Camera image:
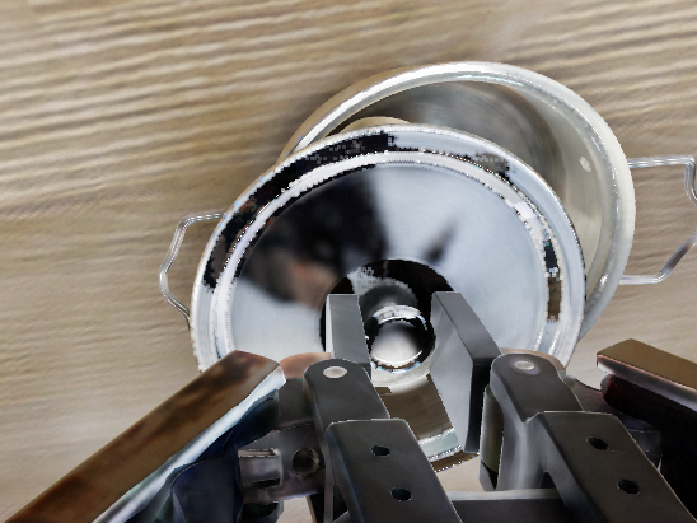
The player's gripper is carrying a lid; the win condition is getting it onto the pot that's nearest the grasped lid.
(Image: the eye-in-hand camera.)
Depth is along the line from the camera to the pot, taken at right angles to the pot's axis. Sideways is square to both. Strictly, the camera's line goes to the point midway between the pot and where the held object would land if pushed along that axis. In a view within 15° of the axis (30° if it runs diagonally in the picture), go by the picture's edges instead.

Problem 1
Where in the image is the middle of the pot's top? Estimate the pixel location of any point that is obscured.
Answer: (441, 260)
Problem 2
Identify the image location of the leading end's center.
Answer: (386, 317)
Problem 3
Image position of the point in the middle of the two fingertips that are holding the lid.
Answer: (391, 324)
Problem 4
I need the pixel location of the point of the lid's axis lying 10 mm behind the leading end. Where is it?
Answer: (395, 336)
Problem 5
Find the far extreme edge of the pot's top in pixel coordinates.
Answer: (512, 391)
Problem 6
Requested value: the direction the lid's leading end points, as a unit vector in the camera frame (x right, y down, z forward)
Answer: [-0.03, -0.37, 0.93]
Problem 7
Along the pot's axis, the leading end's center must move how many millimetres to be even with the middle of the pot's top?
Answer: 6.1 mm
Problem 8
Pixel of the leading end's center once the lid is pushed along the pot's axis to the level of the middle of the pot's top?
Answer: (380, 305)
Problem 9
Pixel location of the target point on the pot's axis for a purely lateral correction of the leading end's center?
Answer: (449, 271)
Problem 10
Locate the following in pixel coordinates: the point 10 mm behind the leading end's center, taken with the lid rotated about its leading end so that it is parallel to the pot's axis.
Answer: (396, 338)
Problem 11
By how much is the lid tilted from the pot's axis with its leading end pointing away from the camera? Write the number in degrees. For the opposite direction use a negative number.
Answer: 5
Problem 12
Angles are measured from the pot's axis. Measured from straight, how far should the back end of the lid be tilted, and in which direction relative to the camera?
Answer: 5°, away from the camera
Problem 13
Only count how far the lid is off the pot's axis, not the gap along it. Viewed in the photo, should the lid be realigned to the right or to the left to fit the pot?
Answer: Right
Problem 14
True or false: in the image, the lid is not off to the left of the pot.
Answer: False
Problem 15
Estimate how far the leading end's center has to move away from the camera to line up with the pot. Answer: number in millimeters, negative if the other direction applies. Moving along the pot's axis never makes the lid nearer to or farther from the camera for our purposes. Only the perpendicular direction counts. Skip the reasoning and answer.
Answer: -2.9
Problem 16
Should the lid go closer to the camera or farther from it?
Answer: Closer
